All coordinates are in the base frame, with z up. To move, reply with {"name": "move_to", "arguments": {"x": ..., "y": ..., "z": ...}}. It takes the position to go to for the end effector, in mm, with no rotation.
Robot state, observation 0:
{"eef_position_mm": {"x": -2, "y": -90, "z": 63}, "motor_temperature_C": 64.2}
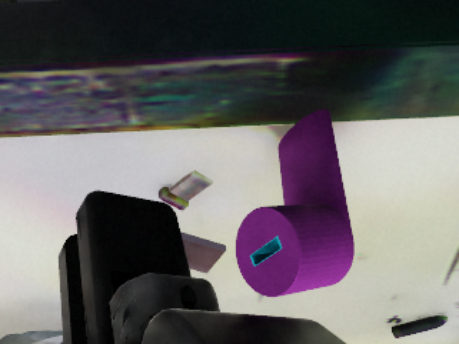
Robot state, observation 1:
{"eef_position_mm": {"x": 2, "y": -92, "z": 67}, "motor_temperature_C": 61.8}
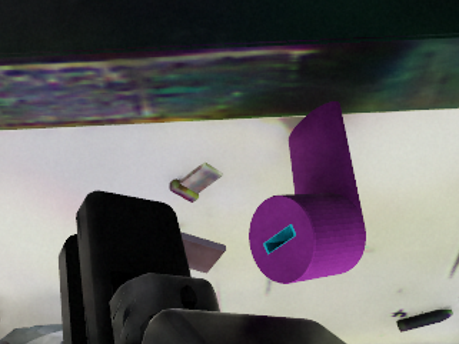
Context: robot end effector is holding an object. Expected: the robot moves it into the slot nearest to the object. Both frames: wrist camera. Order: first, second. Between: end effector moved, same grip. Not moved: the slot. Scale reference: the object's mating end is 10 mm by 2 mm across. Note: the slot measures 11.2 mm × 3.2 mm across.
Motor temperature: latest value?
61.8 C
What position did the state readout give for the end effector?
{"x": 2, "y": -92, "z": 67}
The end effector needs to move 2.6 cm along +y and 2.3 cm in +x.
{"name": "move_to", "arguments": {"x": 25, "y": -66, "z": 67}}
